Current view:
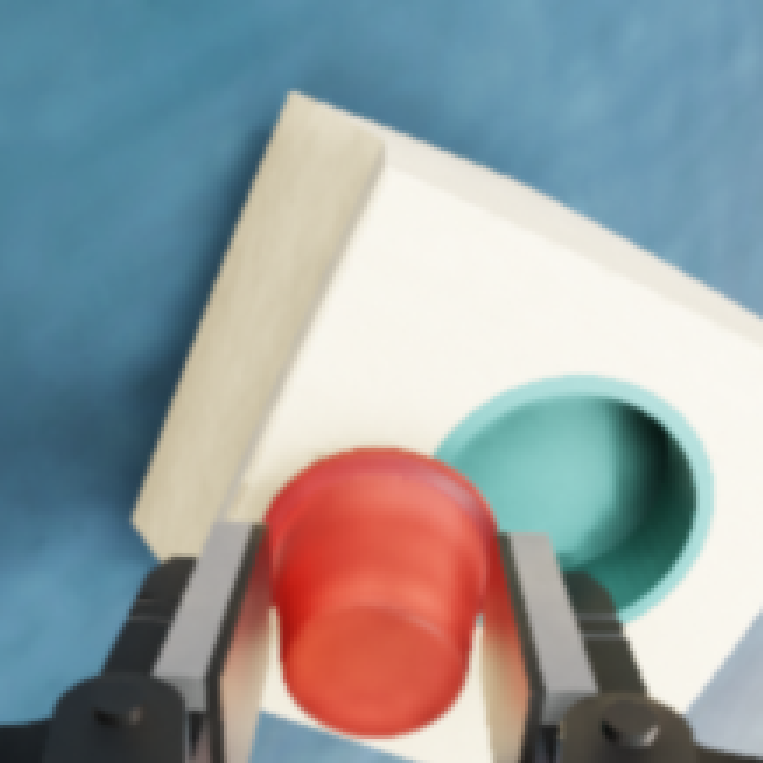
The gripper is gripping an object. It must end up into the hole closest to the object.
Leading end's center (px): (379, 554)
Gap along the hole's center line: 1.8 mm
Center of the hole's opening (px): (567, 518)
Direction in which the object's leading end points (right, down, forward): [0.03, -0.42, 0.91]
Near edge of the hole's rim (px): (553, 395)
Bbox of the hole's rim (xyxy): [433, 394, 697, 627]
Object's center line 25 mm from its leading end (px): (374, 670)
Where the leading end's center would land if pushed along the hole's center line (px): (379, 547)
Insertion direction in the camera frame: [0.01, -0.40, 0.92]
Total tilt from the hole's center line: 2 deg
